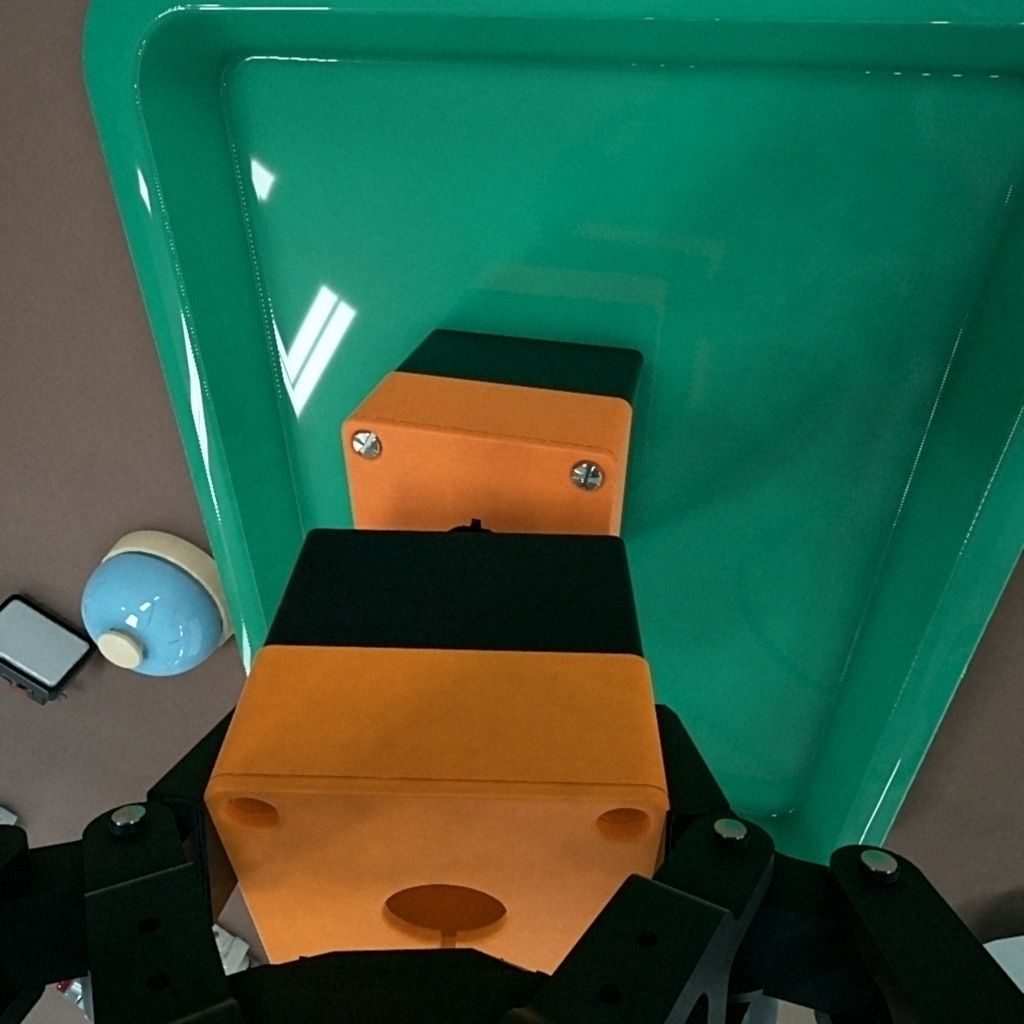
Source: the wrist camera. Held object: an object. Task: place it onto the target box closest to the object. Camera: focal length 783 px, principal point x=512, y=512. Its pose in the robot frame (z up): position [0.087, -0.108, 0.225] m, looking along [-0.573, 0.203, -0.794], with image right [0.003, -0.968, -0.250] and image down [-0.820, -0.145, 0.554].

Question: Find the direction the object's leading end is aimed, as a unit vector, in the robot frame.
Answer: [0.05, 0.23, -0.97]

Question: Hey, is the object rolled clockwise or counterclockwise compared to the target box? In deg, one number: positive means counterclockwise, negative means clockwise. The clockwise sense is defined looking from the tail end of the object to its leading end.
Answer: -1

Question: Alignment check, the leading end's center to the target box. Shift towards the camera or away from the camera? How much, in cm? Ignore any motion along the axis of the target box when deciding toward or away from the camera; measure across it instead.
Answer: Towards, 0.31 cm

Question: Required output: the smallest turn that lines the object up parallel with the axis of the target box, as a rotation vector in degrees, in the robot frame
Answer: [-13, 3, 0]

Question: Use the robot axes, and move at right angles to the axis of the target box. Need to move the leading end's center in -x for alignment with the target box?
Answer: No

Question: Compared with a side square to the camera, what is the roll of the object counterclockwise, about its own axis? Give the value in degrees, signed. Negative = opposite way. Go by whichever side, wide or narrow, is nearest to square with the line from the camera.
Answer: 5

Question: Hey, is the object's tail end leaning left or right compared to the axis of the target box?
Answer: Right

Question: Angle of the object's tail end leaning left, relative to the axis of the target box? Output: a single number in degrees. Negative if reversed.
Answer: -13

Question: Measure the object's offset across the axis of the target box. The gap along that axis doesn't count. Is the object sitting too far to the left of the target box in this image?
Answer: No

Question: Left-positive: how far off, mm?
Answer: -7.7 mm

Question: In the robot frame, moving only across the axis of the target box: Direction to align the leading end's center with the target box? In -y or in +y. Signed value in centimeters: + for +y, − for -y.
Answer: 0.63
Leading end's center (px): x=468, y=648
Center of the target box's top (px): x=475, y=560
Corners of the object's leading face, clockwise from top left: x=303, y=525, x=626, y=533, x=598, y=745, x=345, y=739
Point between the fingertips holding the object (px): x=460, y=732
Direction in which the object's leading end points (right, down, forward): [0.02, -0.61, 0.79]
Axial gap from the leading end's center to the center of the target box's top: 2.75 cm
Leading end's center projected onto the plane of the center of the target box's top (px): x=498, y=579
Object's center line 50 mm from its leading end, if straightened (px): x=394, y=824
